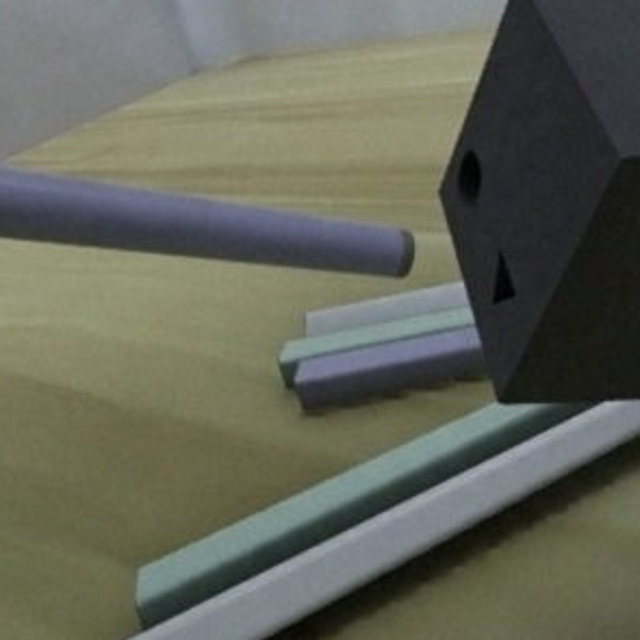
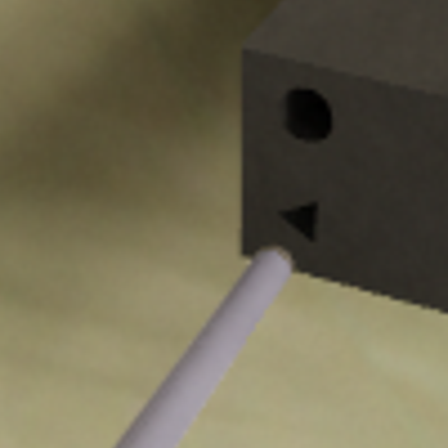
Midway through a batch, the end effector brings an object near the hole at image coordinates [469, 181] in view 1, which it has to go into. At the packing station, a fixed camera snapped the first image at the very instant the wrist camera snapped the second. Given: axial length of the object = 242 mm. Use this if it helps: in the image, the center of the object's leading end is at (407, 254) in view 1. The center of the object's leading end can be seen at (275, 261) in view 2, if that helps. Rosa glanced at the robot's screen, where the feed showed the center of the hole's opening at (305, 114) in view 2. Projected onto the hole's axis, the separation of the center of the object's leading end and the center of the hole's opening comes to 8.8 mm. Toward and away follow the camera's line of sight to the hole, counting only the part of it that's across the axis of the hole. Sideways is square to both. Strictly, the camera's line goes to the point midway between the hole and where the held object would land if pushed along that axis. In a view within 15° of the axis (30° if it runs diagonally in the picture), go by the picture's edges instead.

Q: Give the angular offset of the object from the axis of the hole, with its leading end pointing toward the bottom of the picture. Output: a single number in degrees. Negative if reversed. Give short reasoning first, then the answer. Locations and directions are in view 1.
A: Leading end at (407, 254)
30 mm back along its center line: (18, 204)
If it were straight, that would be at (12, 245)
The difference has a component of 42.3 px toward the top of the picture
At about 14.43 px/mm, that's 42.3 / 14.43 = 2.9 mm
Its back end leans asin(2.9 / 30) = 6° that way, so its leading end points toward the bottom of the picture
=> 6

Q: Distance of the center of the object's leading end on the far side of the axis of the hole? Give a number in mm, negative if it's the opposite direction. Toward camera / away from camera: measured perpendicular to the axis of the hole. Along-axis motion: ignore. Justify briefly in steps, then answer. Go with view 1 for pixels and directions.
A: View 1: leading end at (407, 254), hole at (469, 181)
View 2: leading end at (275, 261), hole at (305, 114)
Let g be the gap along the axis, d the offset away from view 1's camera, and s the offset downward in view 1
s ≈ 6.7 mm
In view 1 it looks 4.9 mm out along the axis: 0.93 g + 0.36 d - 0.02 s = 4.9
In view 2 it looks 7.6 mm across the axis (right is positive): -0.99 d - 0.16 s = 7.6
Solving: g = 8.8 mm, d = -8.8 mm
=> -8.8

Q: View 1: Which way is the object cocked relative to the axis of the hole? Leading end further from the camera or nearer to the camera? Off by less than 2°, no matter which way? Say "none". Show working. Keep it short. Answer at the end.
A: If it were straight, the object would be seen about 73° from end-on
It's seen about 70° from end-on
Its back end leans 73 - 70 = 3° nearer to the camera, so its leading end points further from the camera
=> Further
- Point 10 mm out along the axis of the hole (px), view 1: (371, 175)
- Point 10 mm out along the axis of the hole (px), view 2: (256, 170)
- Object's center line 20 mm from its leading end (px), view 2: (195, 375)
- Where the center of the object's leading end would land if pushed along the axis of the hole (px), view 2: (317, 212)
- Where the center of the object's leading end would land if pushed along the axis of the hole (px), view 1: (504, 256)

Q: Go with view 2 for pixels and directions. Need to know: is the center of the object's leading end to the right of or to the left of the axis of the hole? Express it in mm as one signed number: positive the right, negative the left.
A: 7.5

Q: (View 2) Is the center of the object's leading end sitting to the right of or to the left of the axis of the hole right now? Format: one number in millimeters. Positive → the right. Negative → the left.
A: 7.5
